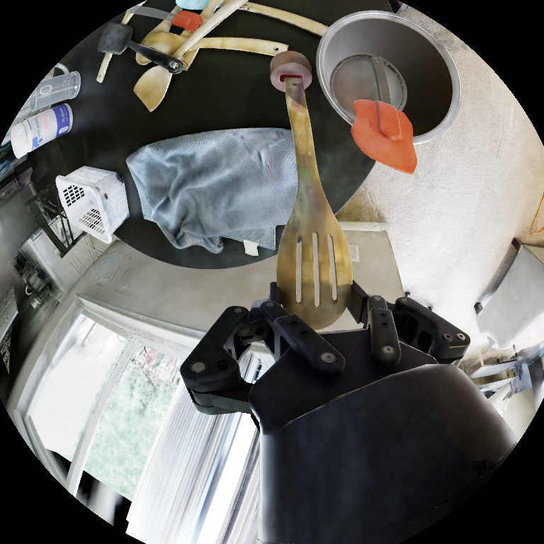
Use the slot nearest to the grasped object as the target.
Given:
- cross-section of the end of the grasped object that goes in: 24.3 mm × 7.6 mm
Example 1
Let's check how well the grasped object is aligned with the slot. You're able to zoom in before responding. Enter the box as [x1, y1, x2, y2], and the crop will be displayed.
[240, 50, 340, 150]
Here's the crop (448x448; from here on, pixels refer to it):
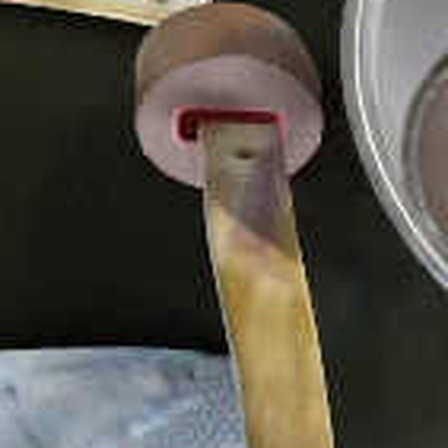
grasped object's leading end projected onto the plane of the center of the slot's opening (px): (239, 125)
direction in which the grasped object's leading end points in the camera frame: [-0.02, -0.99, 0.11]

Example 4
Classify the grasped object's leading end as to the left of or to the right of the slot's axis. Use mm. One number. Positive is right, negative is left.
+3

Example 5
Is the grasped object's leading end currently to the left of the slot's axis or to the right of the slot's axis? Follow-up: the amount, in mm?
3 mm right
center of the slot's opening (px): (229, 126)

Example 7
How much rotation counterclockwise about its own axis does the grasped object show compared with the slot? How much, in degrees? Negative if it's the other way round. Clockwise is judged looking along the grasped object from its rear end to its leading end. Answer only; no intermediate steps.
0
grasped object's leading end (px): (239, 129)

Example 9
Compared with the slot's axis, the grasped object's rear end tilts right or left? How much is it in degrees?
1 deg right
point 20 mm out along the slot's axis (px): (233, 161)
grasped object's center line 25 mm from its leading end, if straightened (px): (245, 173)

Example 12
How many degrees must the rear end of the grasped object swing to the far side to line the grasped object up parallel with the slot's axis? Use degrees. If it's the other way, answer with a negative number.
+3
